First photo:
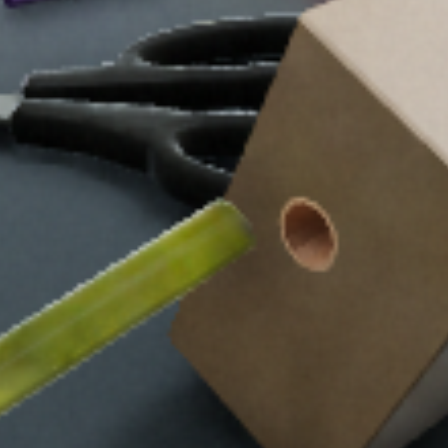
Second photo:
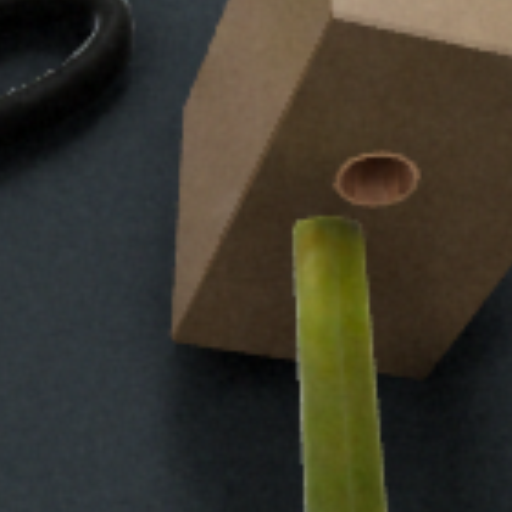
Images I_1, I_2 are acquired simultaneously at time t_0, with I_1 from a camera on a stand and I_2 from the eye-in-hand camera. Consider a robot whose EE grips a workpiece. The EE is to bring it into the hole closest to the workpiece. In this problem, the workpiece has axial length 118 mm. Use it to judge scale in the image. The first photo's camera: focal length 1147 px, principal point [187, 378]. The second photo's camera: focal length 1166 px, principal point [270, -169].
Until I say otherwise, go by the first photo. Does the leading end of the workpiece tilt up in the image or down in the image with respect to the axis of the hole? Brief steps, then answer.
Leading end at [239, 221]
30 mm back along its center line: [52, 347]
If it were straight, that would be at [49, 321]
The difference has a component of 23.4 px down in the image
At about 8.92 px/mm, that's 23.4 / 8.92 = 2.6 mm
Its rear end leans asin(2.6 / 30) = 5° that way, so its leading end points up in the image
=> up

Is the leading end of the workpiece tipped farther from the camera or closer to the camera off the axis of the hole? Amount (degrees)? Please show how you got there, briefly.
If it were straight, the workpiece would be seen about 53° from end-on
It's seen about 59° from end-on
Its rear end leans 59 - 53 = 6° farther from the camera, so its leading end points closer to the camera
=> closer, 6°

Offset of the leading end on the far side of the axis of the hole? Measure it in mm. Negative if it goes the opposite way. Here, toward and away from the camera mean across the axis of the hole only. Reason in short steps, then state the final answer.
The first photo: leading end at [239, 221], hole at [308, 234]
The second photo: leading end at [327, 220], hole at [376, 179]
Let g be the gap along the axis, d the offset away from the first photo's camera, and s the offset downward in the first photo
s ≈ -5.5 mm
In the first photo it looks 6.7 mm out along the axis: 0.77 g + 0.64 d + 0.02 s = 6.7
In the second photo it looks -5.9 mm across the axis (right is positive): -0.75 d + 0.66 s = -5.9
Solving: g = 6.3 mm, d = 3.0 mm
=> 3.0
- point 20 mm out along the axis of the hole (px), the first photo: [192, 299]
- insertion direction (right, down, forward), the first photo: [0.74, -0.44, 0.51]
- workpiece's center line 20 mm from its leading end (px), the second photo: [337, 414]
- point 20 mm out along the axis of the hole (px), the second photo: [394, 346]
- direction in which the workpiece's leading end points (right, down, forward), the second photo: [-0.02, -0.70, 0.71]
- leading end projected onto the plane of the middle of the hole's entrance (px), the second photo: [324, 172]
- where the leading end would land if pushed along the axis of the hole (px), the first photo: [274, 203]

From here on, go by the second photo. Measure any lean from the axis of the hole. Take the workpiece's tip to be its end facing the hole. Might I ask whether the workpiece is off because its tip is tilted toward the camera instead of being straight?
Yes

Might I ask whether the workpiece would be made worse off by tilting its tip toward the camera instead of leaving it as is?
Yes
